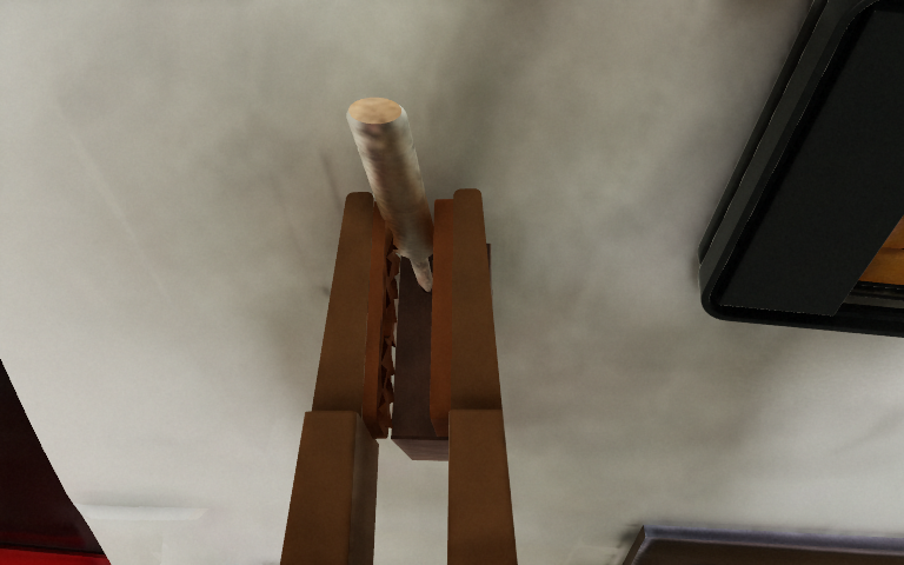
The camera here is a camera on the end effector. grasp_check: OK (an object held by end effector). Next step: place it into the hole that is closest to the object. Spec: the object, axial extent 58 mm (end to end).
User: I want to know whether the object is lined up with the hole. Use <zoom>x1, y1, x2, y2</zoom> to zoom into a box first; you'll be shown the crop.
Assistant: <zoom>330, 220, 490, 380</zoom>
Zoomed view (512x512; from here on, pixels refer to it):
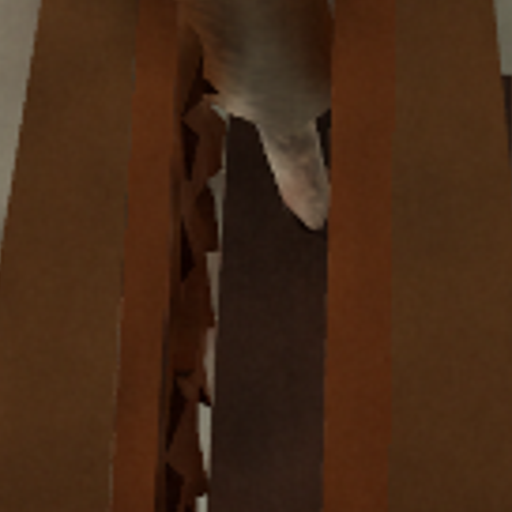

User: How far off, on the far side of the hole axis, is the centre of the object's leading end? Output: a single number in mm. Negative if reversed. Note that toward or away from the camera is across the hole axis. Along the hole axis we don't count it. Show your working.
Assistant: Leading end at [315, 223], hole at [343, 204]
Gap along the axis ≈ 8.4 mm
Pushed straight in, it lands at [326, 264]
Its miss has a component of 53.5 px nearer to the camera
Scale that way ≈ 15.41 px/mm
Offset = 53.5 / 15.41 = 3.5 mm
Answer: -3.5

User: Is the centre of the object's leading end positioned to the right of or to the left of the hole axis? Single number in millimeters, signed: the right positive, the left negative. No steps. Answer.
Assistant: -1.9

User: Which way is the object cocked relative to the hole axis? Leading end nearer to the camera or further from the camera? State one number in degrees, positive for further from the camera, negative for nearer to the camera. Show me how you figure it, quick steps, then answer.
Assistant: If it were straight, the object would be seen about 18° from end-on
It's seen about 24° from end-on
Its rear end leans 24 - 18 = 6° further from the camera, so its leading end points nearer to the camera
Answer: -6
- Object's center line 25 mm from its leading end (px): [258, 31]
